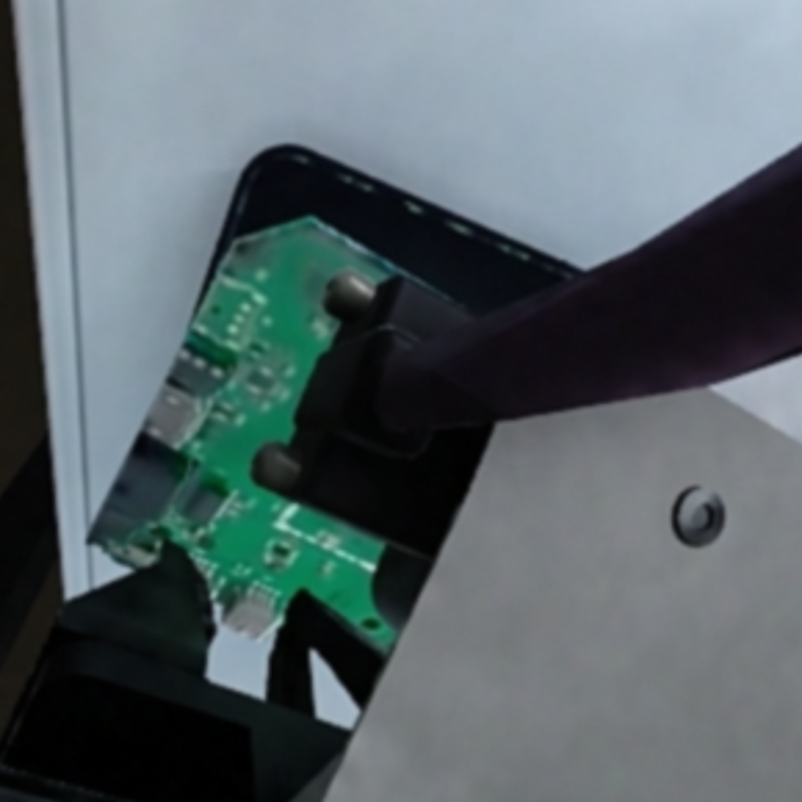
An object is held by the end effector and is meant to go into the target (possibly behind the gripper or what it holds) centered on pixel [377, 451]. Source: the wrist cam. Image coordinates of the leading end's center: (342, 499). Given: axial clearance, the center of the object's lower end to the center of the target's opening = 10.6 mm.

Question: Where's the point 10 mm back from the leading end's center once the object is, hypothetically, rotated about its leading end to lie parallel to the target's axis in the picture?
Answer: (347, 524)
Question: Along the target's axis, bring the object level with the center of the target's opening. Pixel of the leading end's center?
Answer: (337, 476)
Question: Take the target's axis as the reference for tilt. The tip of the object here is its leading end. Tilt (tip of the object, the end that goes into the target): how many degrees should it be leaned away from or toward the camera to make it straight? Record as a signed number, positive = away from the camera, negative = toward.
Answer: 5°
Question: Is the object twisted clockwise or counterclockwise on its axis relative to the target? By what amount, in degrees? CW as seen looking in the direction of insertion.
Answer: clockwise, 7°
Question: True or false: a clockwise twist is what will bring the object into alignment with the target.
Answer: False
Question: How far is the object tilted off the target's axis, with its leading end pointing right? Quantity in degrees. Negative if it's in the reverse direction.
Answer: 4
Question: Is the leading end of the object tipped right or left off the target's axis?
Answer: right
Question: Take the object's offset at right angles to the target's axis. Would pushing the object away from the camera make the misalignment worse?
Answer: Yes
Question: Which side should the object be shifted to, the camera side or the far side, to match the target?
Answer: The camera side, 4.2 mm.
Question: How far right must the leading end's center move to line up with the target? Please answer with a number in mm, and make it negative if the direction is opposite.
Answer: 11.3
